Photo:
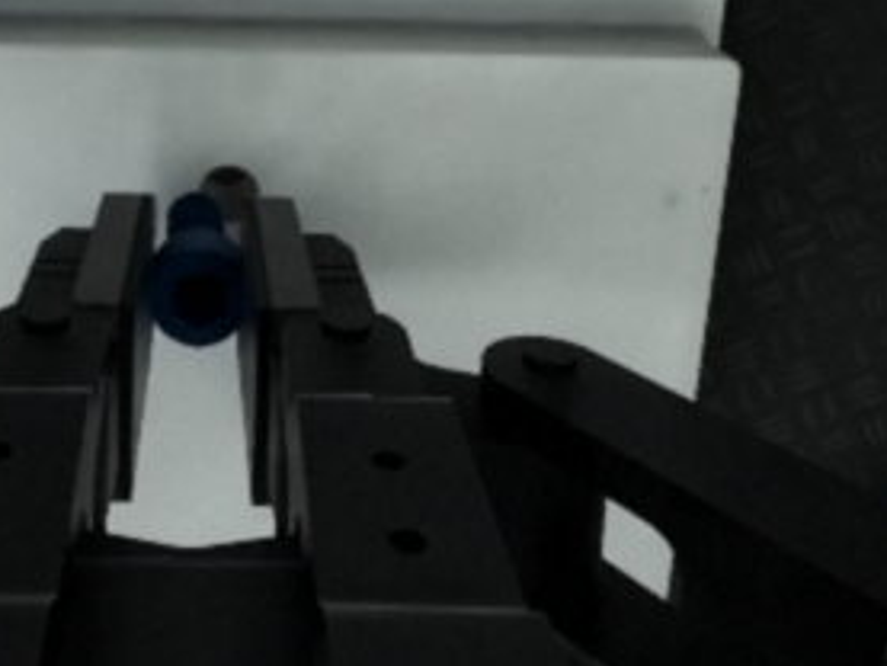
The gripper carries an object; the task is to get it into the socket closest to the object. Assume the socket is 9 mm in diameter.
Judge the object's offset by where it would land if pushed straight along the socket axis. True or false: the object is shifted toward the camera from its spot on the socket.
False

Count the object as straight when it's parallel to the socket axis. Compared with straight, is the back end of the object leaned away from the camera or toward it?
Toward the camera

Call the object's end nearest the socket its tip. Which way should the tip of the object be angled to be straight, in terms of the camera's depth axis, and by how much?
Toward the camera, 5.1°

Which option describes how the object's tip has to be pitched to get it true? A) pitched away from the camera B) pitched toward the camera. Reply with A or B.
B

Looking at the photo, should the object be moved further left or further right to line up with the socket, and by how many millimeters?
Further right, 5.2 mm

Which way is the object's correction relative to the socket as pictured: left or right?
Right

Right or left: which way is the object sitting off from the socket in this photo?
left
